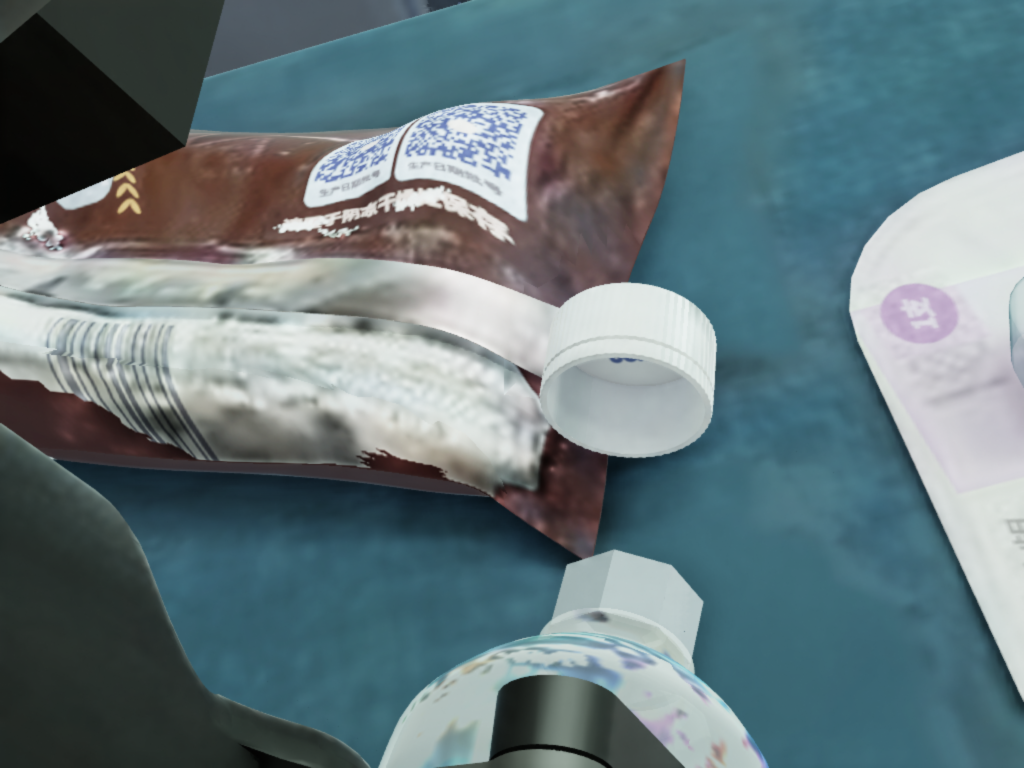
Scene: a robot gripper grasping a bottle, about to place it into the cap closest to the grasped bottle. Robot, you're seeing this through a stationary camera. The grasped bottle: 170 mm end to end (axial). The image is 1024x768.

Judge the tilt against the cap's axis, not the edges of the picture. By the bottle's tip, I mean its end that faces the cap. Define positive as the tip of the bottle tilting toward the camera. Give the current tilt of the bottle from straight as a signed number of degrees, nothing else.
-8
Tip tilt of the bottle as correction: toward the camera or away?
As correction, the tip should be tilted 8° toward the camera.
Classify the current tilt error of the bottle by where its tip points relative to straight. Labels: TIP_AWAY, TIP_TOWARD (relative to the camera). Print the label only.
TIP_AWAY
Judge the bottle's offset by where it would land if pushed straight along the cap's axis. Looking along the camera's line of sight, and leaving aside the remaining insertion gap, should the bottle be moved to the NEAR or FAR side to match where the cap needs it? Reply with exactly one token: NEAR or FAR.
NEAR
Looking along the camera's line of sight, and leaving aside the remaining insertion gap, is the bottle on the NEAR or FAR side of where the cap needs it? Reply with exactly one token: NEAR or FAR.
FAR
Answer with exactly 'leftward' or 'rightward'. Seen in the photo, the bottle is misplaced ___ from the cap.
rightward
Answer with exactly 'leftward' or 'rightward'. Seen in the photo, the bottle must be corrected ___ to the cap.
leftward
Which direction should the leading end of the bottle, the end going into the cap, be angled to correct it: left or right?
left
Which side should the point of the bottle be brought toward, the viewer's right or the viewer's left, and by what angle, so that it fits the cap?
The viewer's left, 6°
